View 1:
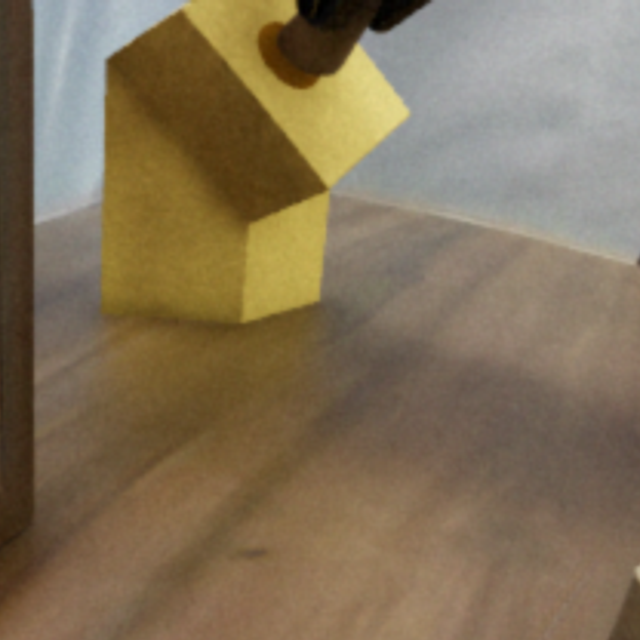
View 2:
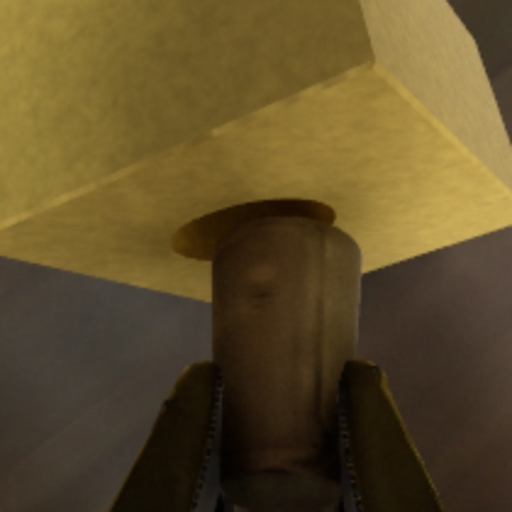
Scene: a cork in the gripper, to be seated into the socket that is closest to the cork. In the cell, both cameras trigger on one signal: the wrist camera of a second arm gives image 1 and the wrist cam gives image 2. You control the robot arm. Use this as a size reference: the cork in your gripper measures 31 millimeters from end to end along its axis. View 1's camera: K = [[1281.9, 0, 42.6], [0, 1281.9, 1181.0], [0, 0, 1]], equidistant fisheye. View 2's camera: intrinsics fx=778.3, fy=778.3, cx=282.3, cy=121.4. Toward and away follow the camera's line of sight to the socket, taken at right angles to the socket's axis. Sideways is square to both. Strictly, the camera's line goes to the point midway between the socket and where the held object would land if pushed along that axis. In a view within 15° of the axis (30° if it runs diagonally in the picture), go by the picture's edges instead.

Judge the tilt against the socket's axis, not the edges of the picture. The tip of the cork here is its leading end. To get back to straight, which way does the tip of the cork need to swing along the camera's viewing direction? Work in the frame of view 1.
Toward the camera

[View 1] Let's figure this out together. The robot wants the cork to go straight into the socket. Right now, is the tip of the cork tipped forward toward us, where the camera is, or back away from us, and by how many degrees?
Back away from us, 5 degrees.

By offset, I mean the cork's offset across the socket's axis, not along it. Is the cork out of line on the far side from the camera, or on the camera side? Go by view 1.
On the far side from the camera, 3.6 mm.

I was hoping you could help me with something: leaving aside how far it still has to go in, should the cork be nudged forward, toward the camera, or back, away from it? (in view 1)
forward

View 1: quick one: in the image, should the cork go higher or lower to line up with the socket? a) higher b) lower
a

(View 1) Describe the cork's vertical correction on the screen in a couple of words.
Move it up

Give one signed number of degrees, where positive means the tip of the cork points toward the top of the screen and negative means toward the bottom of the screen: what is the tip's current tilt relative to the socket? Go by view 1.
-18

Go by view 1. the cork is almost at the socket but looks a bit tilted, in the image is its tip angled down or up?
its tip is angled down.

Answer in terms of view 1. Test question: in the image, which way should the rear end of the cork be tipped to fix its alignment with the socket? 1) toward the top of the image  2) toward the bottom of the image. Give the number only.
2
